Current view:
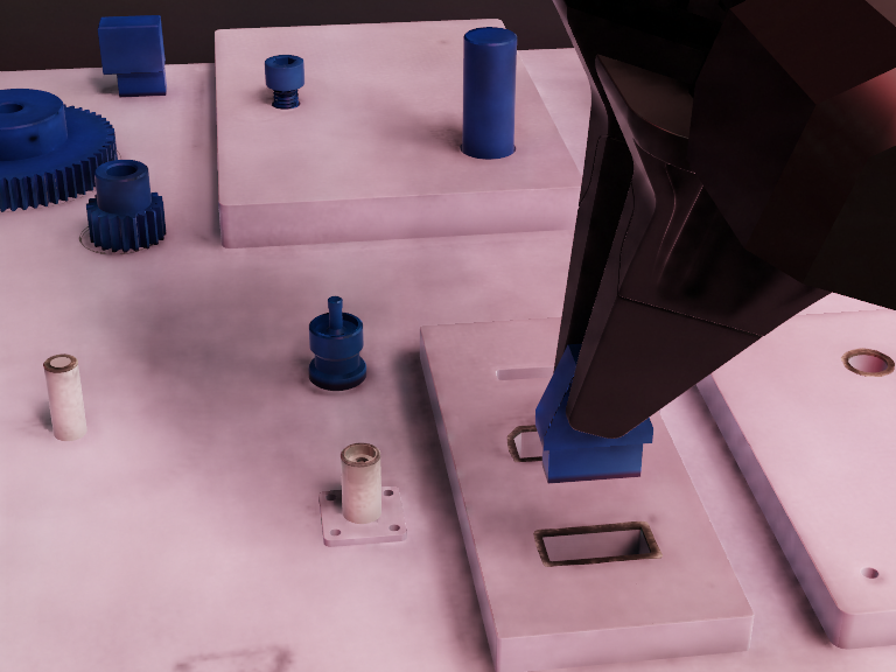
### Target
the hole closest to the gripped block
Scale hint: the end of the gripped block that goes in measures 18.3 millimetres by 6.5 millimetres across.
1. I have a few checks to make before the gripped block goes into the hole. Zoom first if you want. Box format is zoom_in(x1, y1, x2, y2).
zoom_in(470, 370, 700, 600)
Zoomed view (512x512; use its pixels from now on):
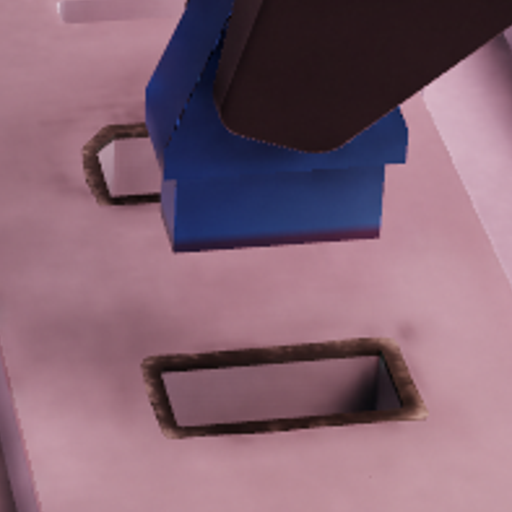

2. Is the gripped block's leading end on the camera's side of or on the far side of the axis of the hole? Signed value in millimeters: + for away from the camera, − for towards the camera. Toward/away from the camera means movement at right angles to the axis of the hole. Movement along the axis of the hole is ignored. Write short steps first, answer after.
Leading end at (269, 224), hole at (281, 387)
Gap along the axis ≈ 17.4 mm
Pushed straight in, it lands at (259, 382)
Its miss has a component of 4.0 px away from the camera
Scale that way ≈ 6.9 px/mm
Offset = 4.0 / 6.9 = 0.6 mm
Answer: 0.6

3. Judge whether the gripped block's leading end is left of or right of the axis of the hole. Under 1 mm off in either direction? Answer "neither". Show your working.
Leading end at (269, 224), hole at (281, 387)
Gap along the axis ≈ 17.4 mm
Pushed straight in, it lands at (259, 382)
Its miss has a component of 22.2 px left
Scale that way ≈ 11.18 px/mm
Offset = 22.2 / 11.18 = 2.0 mm
Answer: Left

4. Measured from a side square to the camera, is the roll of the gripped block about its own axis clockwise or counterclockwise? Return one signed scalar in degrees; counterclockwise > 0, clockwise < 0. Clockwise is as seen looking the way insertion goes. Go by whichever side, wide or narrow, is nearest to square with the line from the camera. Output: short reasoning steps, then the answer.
Across its leading end, its midline runs from (166, 232) to (371, 216)
Square to the camera, that would run from (164, 217) to (374, 231)
So it's rolled about 14° counterclockwise
Answer: 14

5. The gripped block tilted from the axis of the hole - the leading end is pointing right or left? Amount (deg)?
0°

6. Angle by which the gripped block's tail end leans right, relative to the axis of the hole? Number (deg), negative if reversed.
0

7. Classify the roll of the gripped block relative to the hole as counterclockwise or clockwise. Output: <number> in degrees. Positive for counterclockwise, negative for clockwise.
-1

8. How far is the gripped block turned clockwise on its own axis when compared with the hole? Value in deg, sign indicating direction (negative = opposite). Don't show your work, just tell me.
1

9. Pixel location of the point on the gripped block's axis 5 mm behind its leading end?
(272, 177)

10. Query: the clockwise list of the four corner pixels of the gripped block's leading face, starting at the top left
(159, 210), (363, 195), (380, 238), (173, 253)

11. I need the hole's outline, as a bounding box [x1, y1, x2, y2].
[157, 348, 406, 428]

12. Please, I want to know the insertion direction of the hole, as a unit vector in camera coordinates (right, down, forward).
[0.00, 0.86, 0.51]
